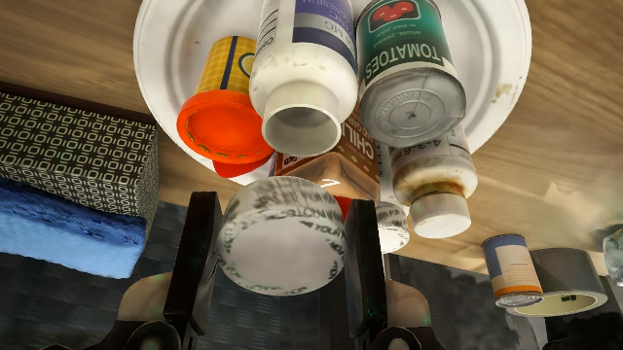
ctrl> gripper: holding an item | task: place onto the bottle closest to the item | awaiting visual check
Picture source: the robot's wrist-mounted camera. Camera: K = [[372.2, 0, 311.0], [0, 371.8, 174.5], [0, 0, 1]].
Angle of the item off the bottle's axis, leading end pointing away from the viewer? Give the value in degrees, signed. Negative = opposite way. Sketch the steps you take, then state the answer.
Leading end at (284, 219)
10 mm back along its center line: (283, 240)
If it were straight, that would be at (282, 246)
The difference has a component of 4.4 px toward the viewer
At about 1.33 px/mm, that's 4.4 / 1.33 = 3.3 mm
Its back end leans asin(3.3 / 10) = 19° that way, so its leading end points away from the viewer
So: 19

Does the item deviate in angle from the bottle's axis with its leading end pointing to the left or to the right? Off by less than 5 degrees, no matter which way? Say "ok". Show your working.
Leading end at (284, 219)
10 mm back along its center line: (283, 240)
If it were straight, that would be at (282, 246)
The difference has a component of 0.4 px to the right
At about 3.19 px/mm, that's 0.4 / 3.19 = 0.1 mm
Its back end leans asin(0.1 / 10) = 1° that way, so its leading end points to the left
So: ok

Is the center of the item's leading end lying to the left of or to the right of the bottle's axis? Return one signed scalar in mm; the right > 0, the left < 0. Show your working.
Leading end at (284, 219), bottle at (301, 133)
Gap along the axis ≈ 38.1 mm
Pushed straight on, it lands at (290, 132)
Its miss has a component of 10.8 px to the left
Scale that way ≈ 2.56 px/mm
Offset = 10.8 / 2.56 = 4.2 mm
So: -4.2

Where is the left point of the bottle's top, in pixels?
(260, 130)

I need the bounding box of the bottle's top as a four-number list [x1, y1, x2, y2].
[261, 103, 341, 157]

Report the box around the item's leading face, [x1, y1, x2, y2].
[226, 173, 341, 257]

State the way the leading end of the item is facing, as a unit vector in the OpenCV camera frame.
[-0.02, -0.59, 0.81]

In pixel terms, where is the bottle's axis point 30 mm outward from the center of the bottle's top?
(298, 198)

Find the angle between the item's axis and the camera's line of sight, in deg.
43

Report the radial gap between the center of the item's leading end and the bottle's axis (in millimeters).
4.2
